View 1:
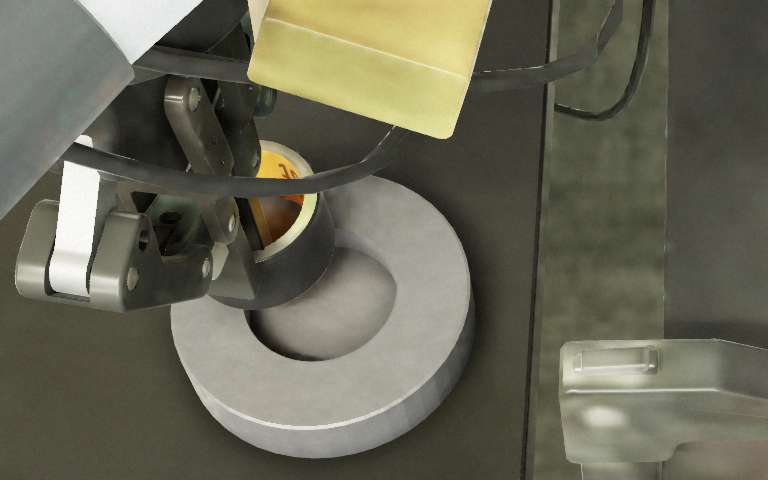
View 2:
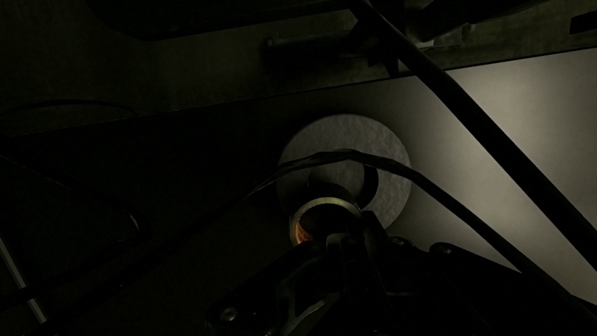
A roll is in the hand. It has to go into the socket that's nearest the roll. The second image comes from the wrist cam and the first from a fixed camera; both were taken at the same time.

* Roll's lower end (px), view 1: [261, 246]
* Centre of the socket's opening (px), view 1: [318, 292]
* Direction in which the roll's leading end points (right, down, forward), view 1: [0.16, 0.56, 0.81]
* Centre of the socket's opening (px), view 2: [343, 183]
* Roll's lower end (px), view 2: [323, 213]
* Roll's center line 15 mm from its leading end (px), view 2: [325, 223]
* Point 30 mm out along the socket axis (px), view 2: [349, 199]
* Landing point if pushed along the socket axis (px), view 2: [323, 212]
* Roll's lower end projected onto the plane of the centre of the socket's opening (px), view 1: [262, 249]
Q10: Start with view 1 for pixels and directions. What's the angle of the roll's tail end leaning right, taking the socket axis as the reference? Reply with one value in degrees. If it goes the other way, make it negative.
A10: -1
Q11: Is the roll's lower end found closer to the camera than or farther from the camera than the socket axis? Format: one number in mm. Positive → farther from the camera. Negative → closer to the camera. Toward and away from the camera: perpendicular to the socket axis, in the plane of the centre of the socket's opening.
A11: 22
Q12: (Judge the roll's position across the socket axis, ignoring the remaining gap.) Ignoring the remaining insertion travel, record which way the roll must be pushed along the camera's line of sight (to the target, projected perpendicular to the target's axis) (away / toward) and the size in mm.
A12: Toward, 22 mm
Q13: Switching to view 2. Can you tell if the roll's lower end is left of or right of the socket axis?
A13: Left
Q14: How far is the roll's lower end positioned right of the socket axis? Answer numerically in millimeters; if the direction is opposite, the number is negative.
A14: -18
